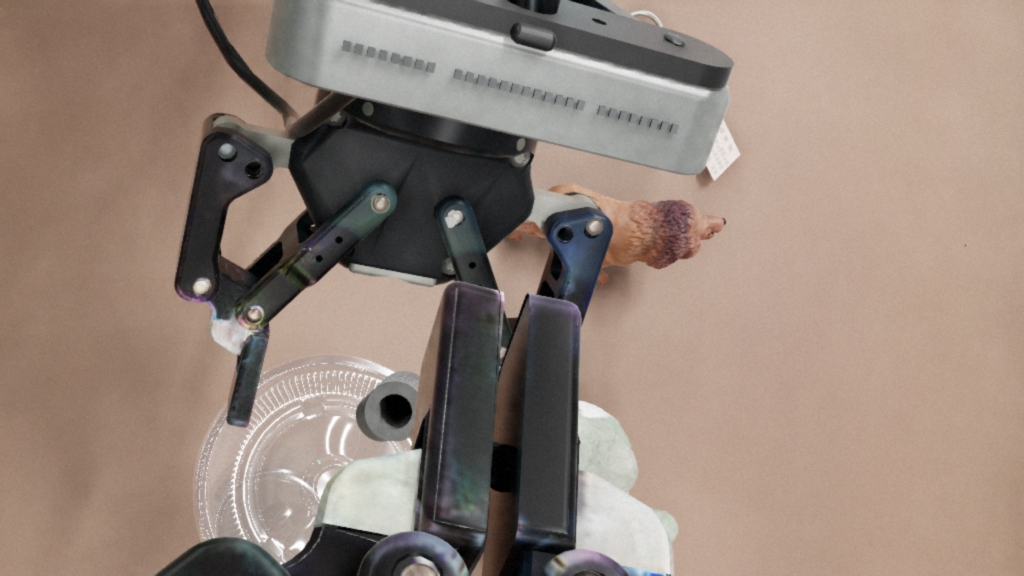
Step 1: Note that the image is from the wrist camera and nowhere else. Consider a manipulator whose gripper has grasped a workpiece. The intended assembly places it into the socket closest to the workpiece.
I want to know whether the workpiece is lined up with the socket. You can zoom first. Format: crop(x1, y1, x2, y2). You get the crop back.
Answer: crop(340, 320, 510, 490)
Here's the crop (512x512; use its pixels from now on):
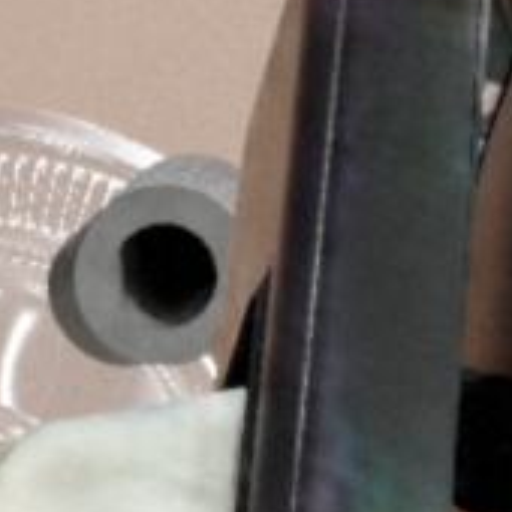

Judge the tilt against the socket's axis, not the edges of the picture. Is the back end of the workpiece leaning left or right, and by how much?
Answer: Right, 6°

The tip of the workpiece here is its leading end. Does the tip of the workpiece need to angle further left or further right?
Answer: Further right

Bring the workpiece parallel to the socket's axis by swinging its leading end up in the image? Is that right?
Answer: Yes

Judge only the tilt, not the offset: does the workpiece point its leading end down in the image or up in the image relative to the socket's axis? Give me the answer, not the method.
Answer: Down

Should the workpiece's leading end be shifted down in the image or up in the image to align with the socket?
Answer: Up

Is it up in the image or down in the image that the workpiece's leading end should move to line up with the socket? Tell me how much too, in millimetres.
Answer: Up, 3.4 mm

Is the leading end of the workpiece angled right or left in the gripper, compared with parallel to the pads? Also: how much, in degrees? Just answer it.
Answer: Right, 1 deg
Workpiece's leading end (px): (239, 347)
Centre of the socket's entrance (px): (163, 276)
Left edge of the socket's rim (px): (110, 276)
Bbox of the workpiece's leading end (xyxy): [209, 316, 270, 377]
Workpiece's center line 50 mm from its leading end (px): (275, 361)
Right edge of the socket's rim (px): (217, 276)
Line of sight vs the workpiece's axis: 3 deg
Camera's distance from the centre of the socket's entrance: 35.0 cm

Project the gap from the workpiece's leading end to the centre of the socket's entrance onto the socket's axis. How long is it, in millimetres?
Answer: Unclear from nearly end-on: about 8 to 44 mm. A look from the side would help.
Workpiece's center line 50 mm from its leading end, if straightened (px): (207, 430)
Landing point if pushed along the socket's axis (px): (254, 308)
